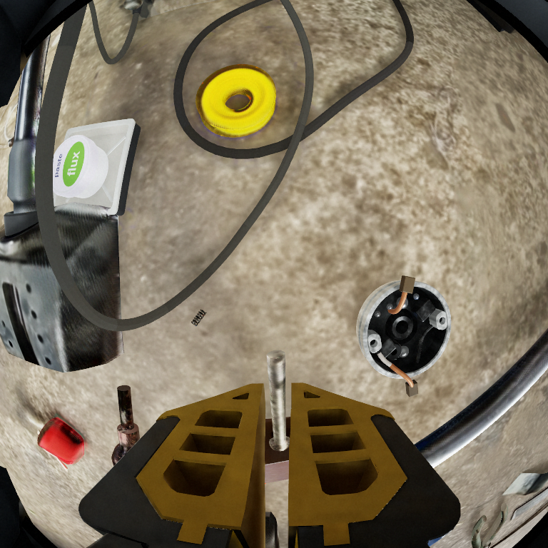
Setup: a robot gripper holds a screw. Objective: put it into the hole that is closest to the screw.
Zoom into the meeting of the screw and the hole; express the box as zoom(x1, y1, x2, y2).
zoom(230, 400, 330, 500)
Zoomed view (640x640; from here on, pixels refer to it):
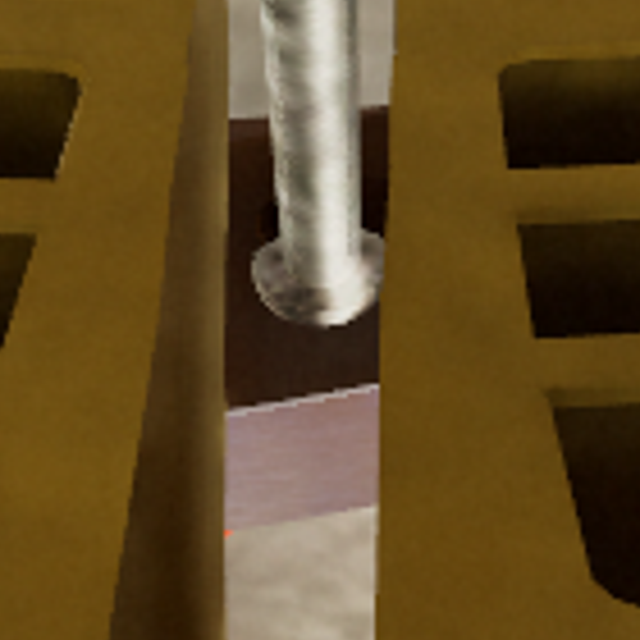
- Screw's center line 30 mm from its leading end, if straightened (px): (304, 98)
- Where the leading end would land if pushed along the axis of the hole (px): (326, 299)
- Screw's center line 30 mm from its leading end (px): (315, 85)
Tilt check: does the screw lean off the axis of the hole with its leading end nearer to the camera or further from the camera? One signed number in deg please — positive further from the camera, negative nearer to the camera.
-2
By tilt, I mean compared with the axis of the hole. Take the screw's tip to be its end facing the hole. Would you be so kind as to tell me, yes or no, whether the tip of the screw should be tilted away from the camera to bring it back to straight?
Yes
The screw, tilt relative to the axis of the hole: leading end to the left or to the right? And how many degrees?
Left, 1°
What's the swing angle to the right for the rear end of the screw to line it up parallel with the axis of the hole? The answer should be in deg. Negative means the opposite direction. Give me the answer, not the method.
-1
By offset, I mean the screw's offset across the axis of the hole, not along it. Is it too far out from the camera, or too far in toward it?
Too far in toward the camera, 5 mm.
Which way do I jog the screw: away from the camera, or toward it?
away
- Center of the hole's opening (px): (344, 234)
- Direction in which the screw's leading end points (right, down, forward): [0.04, 0.85, 0.52]
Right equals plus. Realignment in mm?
2 mm
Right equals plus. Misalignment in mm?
-2 mm
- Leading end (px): (324, 283)
